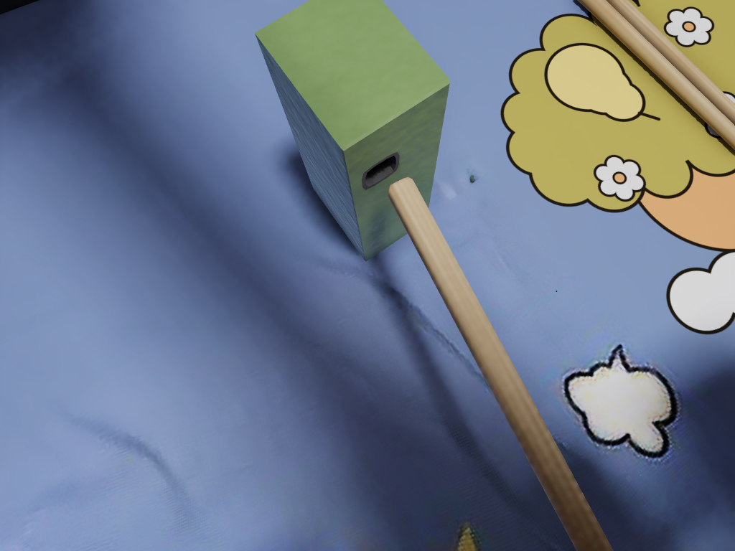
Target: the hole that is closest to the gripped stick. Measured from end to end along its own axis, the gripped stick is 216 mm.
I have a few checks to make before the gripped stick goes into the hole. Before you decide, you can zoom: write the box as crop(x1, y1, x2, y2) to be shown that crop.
crop(310, 100, 510, 300)
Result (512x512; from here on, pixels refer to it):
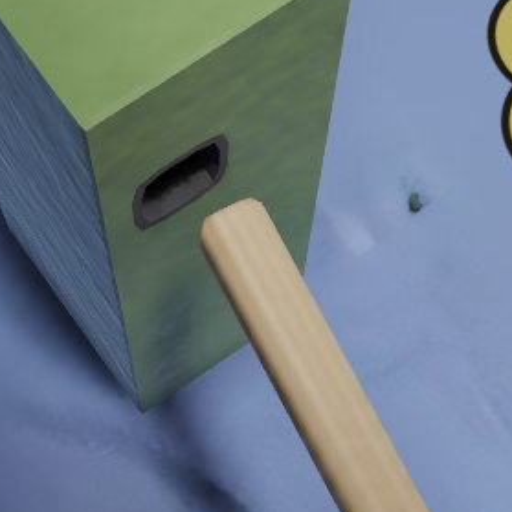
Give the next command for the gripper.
Tilt the gripped stick's back end 9° right, pivoting on its leading end. Move the gripped stick 1.4 mm left and 3.1 mm away from the camera. Then guide it straight in.
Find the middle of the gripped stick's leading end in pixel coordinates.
(226, 217)
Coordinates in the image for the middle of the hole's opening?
(181, 183)
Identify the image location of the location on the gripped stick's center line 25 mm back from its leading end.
(357, 462)
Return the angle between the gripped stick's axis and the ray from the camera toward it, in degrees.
72°
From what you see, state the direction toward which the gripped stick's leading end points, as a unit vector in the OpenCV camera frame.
[-0.44, -0.88, 0.19]
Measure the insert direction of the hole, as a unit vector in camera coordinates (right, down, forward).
[-0.56, -0.79, 0.24]
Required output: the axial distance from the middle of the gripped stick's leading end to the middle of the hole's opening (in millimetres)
6.5 mm
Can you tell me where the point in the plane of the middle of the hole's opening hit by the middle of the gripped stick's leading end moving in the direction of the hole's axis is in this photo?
(185, 163)
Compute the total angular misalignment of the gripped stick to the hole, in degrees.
9°
